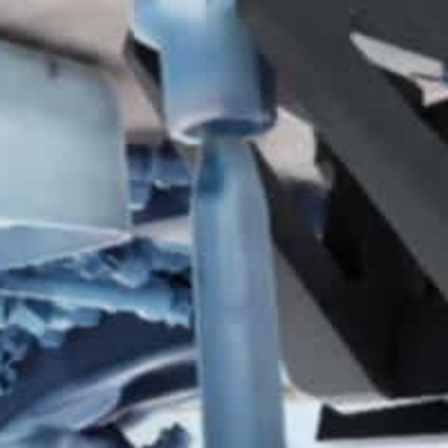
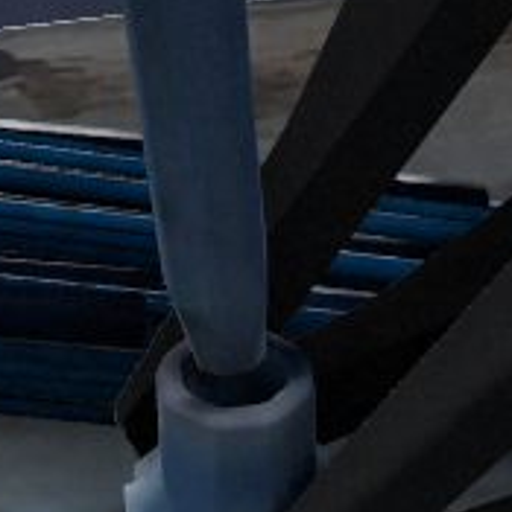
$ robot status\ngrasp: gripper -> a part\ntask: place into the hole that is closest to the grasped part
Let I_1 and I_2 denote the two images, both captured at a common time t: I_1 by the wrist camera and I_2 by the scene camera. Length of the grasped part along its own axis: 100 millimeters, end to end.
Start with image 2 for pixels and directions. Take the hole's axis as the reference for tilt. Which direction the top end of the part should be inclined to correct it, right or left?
It should be inclined to the right.

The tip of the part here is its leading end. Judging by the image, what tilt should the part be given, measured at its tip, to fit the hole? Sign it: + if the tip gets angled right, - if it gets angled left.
-4°
